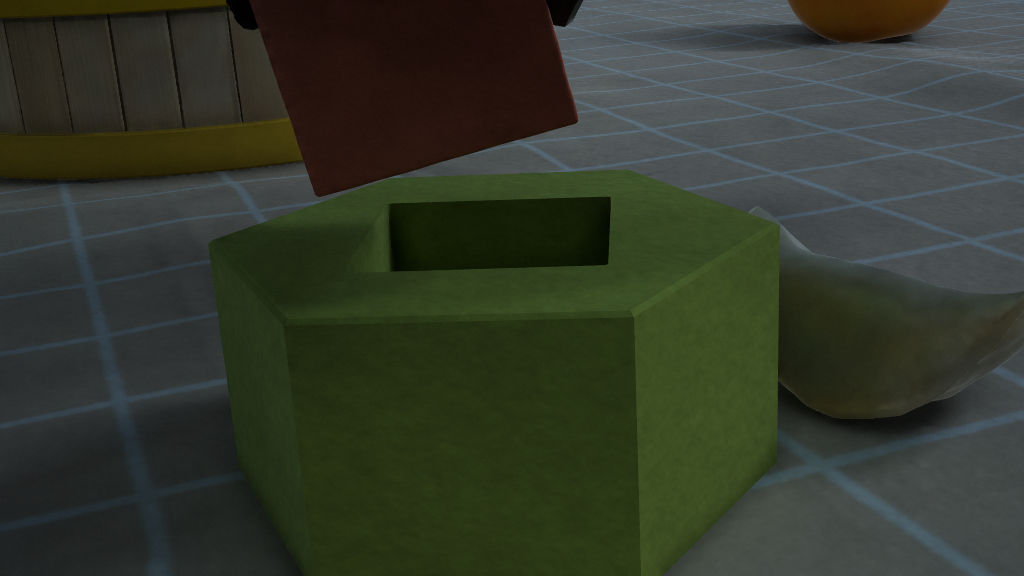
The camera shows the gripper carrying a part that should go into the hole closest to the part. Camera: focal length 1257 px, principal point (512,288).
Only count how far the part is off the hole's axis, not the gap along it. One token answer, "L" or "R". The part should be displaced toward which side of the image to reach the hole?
R
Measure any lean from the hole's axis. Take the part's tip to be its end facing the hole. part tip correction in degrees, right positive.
-13
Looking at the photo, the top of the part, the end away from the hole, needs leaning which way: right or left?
right
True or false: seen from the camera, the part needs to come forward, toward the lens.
False
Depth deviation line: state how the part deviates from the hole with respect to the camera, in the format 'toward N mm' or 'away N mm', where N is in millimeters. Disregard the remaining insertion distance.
toward 3.9 mm
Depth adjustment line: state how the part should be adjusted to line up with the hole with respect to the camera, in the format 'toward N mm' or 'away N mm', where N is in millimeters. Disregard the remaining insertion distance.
away 3.9 mm
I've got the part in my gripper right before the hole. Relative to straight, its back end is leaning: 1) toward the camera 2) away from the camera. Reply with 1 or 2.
2
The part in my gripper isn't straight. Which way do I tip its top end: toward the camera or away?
Toward the camera.
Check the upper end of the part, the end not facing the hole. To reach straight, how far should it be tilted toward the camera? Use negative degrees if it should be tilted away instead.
3°
